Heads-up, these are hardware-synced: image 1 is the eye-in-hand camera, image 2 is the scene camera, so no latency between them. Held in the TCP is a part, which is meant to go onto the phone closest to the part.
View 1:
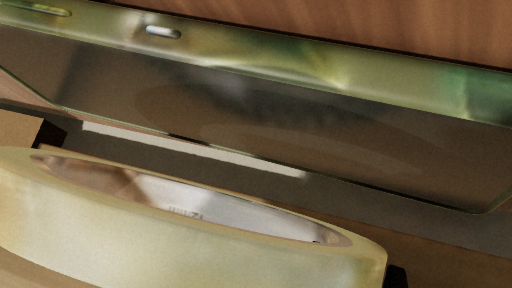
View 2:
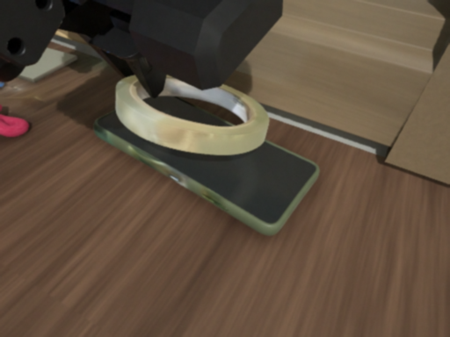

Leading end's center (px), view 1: (194, 192)
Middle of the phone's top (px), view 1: (217, 118)
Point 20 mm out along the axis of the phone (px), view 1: (194, 183)
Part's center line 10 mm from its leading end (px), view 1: (184, 230)
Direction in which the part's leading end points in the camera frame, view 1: [0.25, -0.97, 0.04]
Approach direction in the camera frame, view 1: [0.30, -0.92, 0.26]
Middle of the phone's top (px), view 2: (203, 142)
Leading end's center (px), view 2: (193, 118)
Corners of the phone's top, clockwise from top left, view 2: (88, 122), (158, 86), (325, 164), (275, 231)
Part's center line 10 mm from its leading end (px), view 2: (196, 105)
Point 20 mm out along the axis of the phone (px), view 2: (204, 120)
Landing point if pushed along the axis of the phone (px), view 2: (193, 145)
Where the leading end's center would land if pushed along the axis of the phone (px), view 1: (222, 111)
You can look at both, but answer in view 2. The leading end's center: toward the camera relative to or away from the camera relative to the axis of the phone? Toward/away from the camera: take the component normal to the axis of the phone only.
Toward
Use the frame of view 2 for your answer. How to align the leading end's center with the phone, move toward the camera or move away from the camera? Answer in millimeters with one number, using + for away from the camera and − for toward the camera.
4.0
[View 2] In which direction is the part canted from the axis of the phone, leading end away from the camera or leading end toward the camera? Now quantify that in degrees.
10° toward
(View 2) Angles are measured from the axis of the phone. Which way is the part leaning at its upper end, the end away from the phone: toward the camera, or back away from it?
Back away from it
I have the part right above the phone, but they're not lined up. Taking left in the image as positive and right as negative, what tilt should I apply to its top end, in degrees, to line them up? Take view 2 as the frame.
8°
